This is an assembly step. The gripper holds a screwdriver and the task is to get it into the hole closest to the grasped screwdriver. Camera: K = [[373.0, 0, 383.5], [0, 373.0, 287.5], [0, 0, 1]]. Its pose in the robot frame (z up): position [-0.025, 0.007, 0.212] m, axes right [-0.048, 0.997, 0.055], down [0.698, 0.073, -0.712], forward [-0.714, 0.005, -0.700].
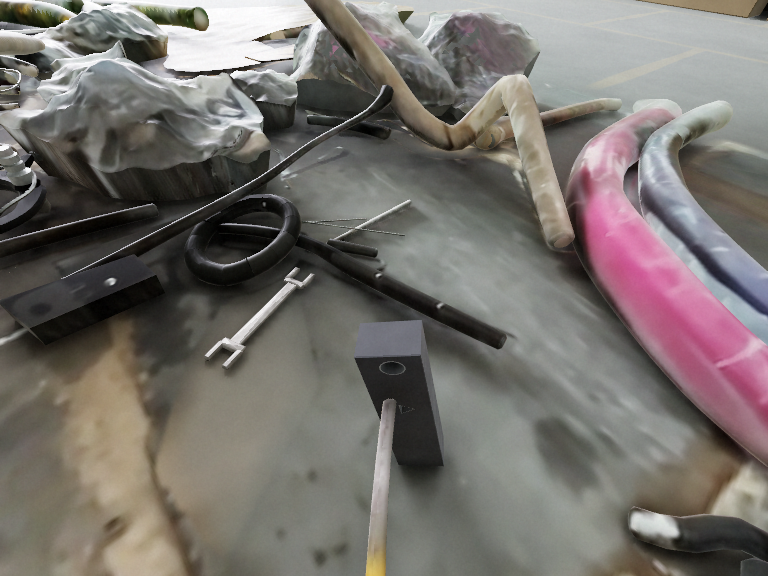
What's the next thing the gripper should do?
Swing the screwdriver's tail end 3 deg toward the viewer, pivoting on its leading end. Move the screwdriver 9.6 mm toward the viewer. Then guide it straight in.
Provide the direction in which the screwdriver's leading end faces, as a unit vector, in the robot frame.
[-1.00, 0.05, 0.05]
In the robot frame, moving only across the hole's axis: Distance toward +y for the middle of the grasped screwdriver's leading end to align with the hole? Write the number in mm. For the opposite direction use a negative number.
-0.4
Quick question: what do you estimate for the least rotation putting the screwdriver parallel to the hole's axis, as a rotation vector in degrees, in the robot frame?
[0, -3, 0]
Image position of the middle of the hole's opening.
(392, 368)
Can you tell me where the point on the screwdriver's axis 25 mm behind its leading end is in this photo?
(383, 471)
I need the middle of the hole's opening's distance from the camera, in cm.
14.1 cm
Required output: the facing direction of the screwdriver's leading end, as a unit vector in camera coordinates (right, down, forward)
[0.10, -0.73, 0.68]
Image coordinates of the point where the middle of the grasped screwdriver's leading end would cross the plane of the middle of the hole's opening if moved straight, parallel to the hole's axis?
(391, 382)
